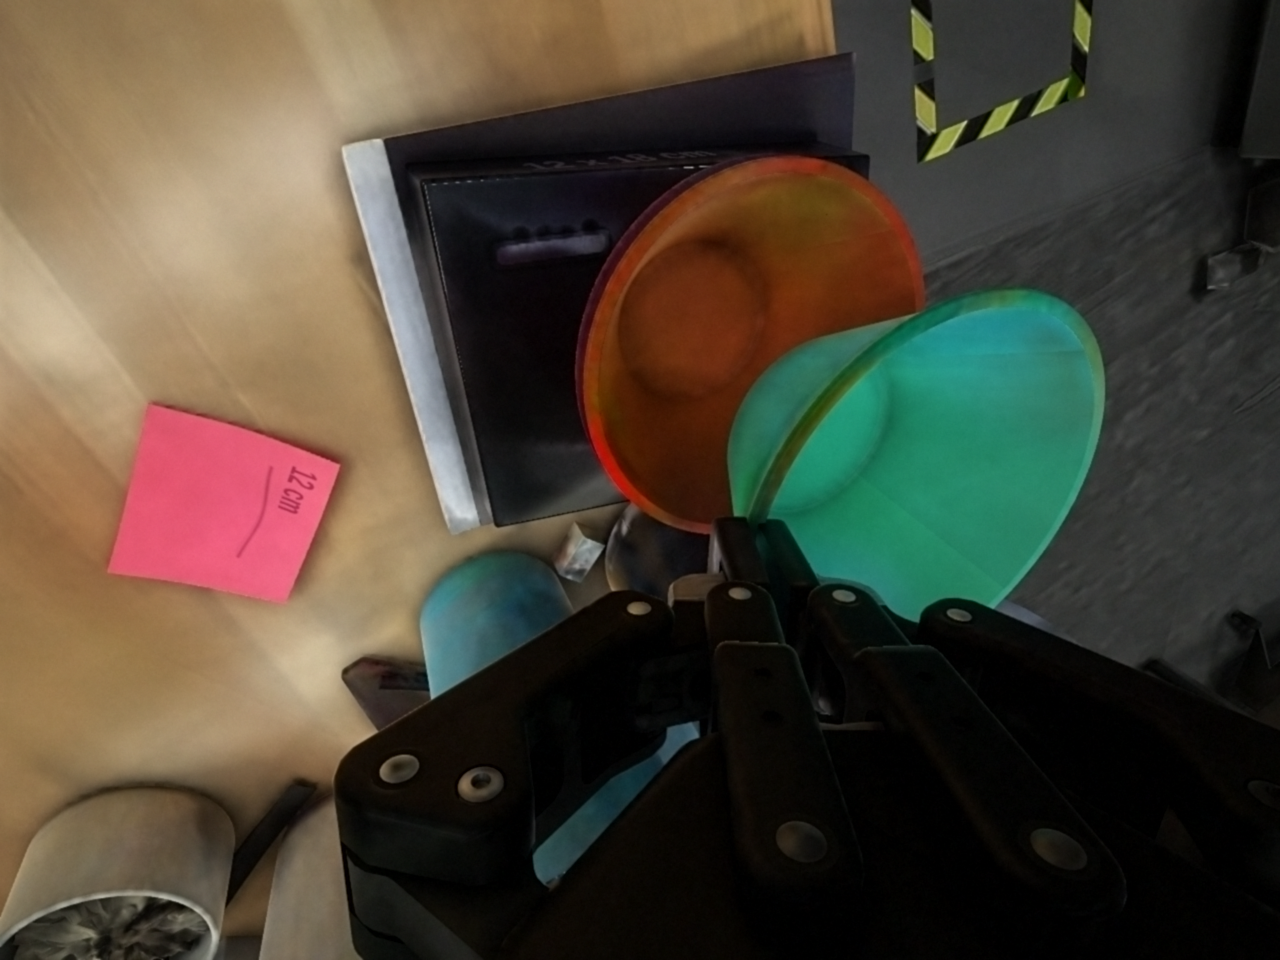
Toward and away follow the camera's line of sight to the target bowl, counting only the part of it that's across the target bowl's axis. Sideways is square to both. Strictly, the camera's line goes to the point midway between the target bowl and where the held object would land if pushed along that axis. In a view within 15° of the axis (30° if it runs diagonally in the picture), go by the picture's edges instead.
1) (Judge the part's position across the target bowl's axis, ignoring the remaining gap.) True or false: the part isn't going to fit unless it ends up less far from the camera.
True
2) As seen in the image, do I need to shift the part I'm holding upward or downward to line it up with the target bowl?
upward
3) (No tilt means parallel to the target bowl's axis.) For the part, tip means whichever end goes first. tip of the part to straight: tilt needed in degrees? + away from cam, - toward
+4°
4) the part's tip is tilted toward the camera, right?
yes
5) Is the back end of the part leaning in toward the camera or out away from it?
away
